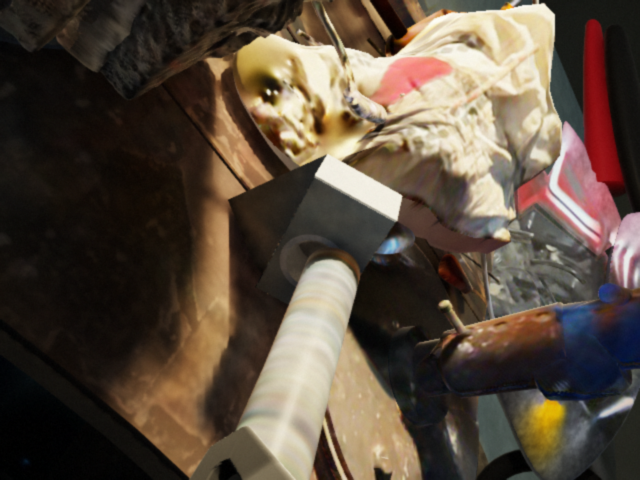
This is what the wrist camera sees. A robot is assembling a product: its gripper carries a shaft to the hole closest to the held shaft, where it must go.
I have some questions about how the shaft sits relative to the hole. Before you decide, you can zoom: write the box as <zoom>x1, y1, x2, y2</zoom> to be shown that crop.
<zoom>220, 220, 460, 460</zoom>
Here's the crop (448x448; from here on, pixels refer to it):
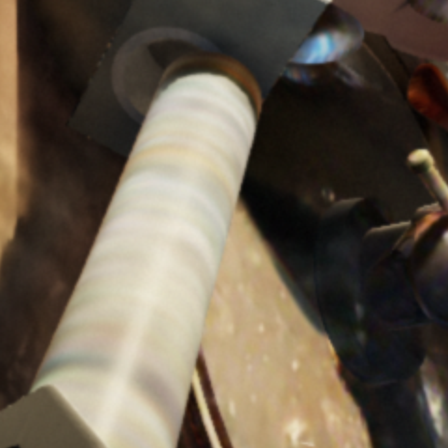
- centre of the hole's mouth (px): x=173, y=84
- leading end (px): x=210, y=94
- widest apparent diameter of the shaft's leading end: 104 px
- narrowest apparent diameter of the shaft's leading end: 86 px
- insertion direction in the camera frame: [0.21, -0.47, 0.85]
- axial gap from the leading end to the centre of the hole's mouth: 1.3 mm
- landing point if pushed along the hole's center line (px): x=211, y=92
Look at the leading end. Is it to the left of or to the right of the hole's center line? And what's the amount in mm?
10.5 mm right
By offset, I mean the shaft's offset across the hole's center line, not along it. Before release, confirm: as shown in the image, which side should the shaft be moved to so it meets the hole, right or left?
Left
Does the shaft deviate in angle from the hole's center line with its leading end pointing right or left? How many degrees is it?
1 deg left
